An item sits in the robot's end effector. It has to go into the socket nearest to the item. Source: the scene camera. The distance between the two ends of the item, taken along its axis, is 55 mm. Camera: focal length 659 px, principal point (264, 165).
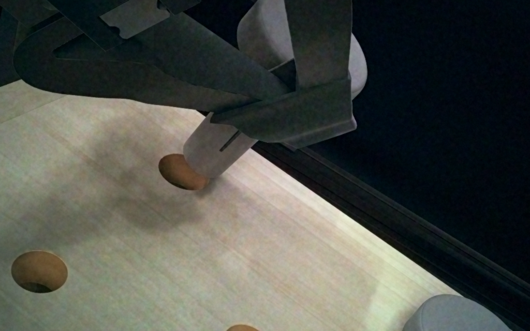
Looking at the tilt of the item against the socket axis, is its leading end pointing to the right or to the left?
left
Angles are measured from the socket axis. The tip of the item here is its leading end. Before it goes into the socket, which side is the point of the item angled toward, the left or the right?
It's angled toward the left.
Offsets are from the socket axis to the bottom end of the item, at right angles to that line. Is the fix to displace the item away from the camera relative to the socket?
No
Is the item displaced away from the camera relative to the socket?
Yes
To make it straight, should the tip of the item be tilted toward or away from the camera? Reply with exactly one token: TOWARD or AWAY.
TOWARD
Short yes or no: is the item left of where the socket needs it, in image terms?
No
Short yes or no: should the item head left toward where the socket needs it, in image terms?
Yes
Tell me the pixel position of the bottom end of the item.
(203, 157)
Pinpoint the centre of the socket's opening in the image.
(184, 171)
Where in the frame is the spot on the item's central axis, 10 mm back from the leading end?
(221, 139)
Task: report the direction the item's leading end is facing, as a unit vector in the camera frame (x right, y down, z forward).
[-0.56, 0.52, 0.64]
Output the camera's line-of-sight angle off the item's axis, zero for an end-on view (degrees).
47
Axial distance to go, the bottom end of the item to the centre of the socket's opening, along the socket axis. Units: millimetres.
6.6 mm
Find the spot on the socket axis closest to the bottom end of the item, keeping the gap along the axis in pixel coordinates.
(191, 155)
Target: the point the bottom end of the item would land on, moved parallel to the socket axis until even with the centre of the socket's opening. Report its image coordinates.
(196, 173)
